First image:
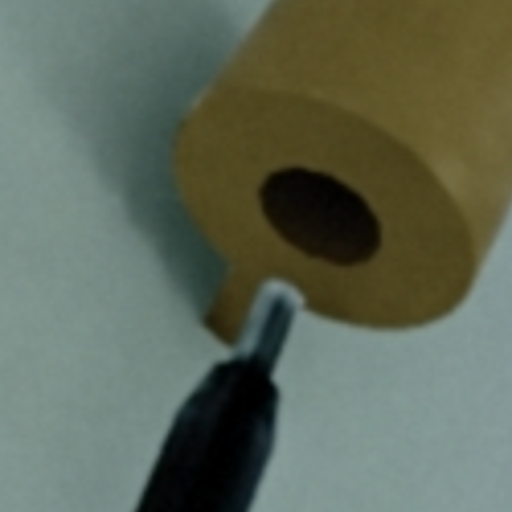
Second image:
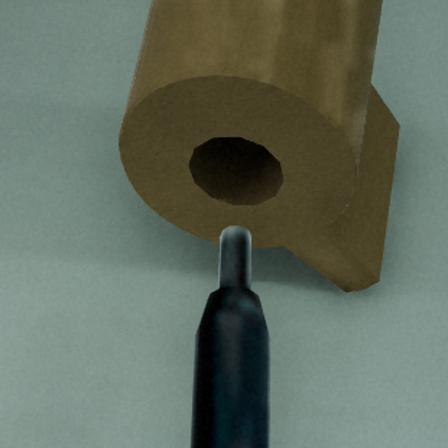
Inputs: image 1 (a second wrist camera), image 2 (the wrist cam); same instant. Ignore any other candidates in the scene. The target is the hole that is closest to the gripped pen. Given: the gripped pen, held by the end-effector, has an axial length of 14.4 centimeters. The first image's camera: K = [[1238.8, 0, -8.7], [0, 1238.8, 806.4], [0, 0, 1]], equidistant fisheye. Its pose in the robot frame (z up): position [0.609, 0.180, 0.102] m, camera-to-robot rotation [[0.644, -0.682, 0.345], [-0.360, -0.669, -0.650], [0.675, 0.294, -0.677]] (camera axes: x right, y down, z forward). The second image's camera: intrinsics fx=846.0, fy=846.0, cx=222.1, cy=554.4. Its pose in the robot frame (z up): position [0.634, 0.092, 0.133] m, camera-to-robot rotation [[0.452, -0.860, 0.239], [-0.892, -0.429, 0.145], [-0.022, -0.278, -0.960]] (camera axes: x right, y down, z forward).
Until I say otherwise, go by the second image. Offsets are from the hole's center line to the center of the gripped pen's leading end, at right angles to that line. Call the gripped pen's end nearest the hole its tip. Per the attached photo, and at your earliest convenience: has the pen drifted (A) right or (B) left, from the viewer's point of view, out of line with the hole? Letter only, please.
A
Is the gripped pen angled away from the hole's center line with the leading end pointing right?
no
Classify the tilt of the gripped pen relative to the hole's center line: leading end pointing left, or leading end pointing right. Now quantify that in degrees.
left, 7°
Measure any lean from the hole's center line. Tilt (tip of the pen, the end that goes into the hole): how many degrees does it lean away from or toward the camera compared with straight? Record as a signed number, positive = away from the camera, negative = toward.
4°
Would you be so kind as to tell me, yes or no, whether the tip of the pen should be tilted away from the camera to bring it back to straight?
No
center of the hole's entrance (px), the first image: (319, 218)
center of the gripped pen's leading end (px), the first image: (280, 293)
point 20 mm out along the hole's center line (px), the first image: (240, 348)
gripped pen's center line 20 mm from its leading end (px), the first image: (216, 453)
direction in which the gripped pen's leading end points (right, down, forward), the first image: [0.39, -0.92, 0.07]
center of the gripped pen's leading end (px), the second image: (235, 236)
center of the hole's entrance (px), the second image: (236, 172)
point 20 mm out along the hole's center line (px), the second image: (213, 288)
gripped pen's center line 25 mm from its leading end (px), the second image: (231, 386)
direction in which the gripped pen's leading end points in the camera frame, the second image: [0.03, -0.95, 0.33]
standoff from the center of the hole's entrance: 10.4 mm
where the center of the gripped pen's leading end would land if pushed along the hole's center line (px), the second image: (246, 177)
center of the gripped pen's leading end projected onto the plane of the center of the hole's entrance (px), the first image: (319, 229)
